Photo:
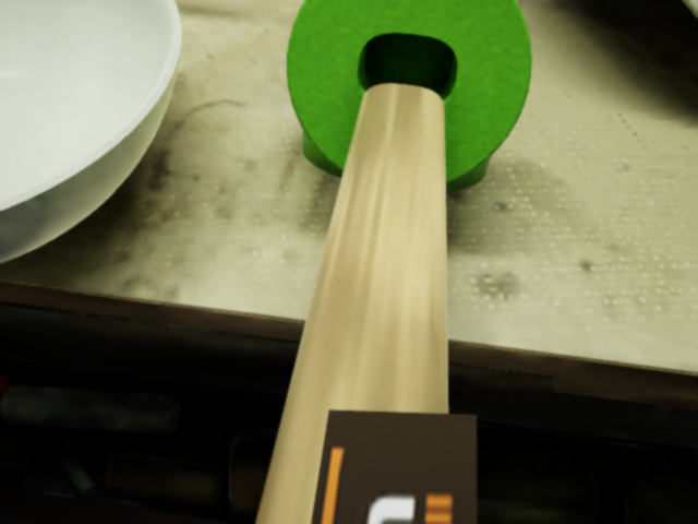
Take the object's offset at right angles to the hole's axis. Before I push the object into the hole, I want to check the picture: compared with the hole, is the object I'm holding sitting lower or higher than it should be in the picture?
lower
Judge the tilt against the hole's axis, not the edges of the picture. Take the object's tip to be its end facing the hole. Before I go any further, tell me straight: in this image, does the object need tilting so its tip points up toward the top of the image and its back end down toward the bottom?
No
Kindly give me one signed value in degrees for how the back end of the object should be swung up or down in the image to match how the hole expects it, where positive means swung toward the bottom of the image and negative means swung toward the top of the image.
-8.7°
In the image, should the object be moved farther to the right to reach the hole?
Yes
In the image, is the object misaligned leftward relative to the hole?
Yes
